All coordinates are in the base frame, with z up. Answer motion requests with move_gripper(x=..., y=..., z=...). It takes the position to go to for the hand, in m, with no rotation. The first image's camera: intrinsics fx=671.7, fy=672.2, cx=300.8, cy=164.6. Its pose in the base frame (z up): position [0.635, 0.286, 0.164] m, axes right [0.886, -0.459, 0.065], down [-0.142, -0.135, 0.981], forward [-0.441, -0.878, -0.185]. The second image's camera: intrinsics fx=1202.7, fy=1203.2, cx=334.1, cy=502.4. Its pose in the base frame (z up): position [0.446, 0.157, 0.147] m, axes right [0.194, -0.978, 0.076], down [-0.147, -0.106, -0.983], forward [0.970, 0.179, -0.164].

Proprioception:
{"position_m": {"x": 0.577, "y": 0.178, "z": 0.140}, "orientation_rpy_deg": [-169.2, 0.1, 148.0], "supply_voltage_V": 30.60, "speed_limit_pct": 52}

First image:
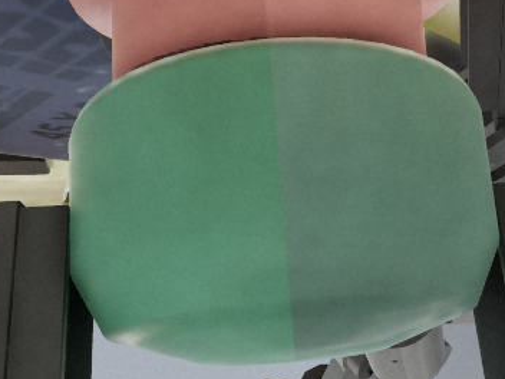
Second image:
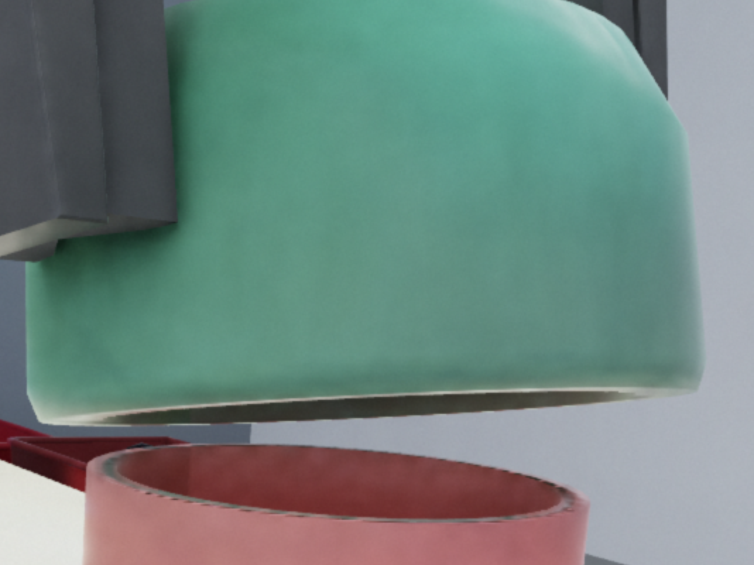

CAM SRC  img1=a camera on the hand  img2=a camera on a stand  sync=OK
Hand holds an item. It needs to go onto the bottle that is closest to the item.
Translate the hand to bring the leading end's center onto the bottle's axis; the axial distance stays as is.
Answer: move_gripper(x=0.578, y=0.181, z=0.140)
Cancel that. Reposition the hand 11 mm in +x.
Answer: move_gripper(x=0.588, y=0.178, z=0.140)
